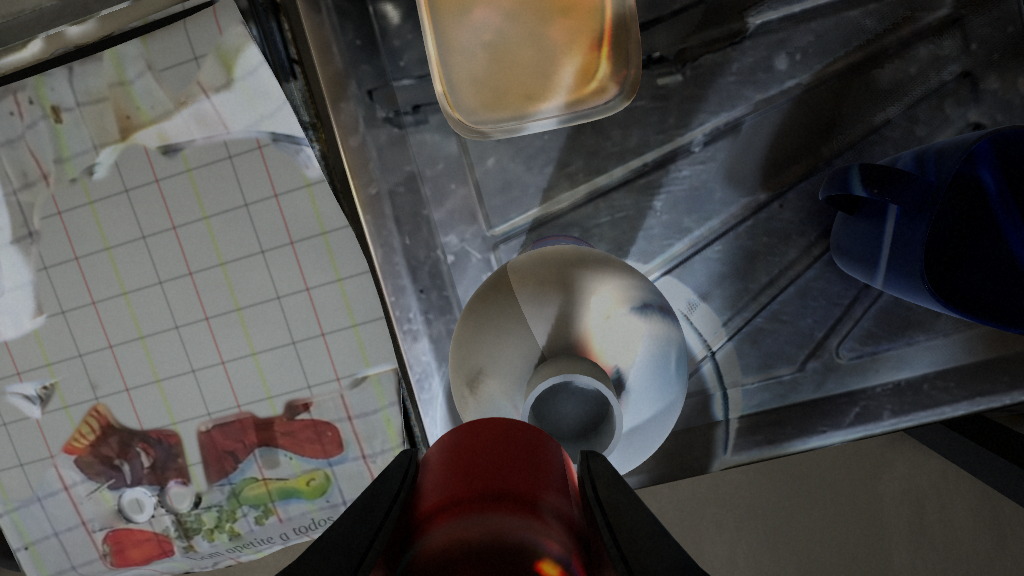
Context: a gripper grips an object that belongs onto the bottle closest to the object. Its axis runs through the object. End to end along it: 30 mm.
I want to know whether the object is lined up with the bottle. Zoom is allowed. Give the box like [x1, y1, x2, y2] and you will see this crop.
[300, 176, 700, 576]
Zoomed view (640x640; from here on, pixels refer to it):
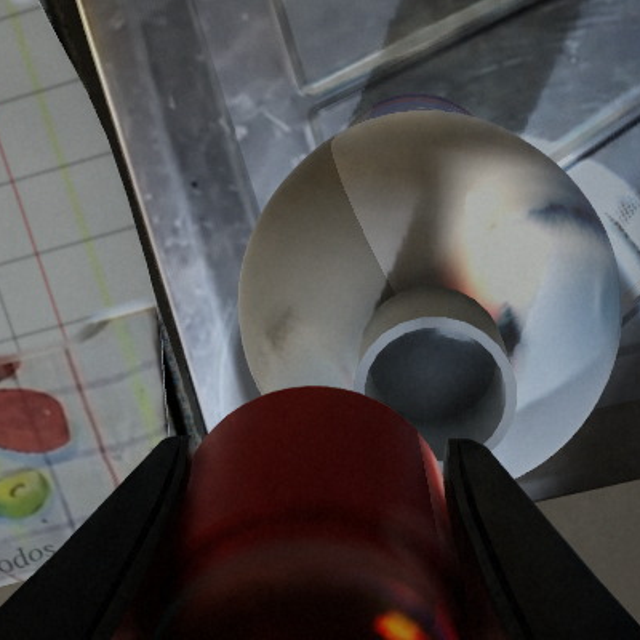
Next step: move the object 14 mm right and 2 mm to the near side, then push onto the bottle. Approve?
No. Swing the object's tail end 5 degrees left and 5 degrees to the near side, pivoting on its leading end. Then make that move, and push it straight on.
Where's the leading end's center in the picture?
[314, 499]
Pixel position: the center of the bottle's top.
[434, 395]
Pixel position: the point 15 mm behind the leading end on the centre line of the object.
[311, 593]
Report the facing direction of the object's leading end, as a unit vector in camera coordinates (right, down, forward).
[-0.01, -0.22, 0.97]
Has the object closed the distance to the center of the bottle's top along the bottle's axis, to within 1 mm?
No
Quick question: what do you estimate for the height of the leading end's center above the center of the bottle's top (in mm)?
27
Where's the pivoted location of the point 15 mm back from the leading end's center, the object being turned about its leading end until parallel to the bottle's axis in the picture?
[297, 580]
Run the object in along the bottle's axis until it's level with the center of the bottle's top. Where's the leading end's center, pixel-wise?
[334, 401]
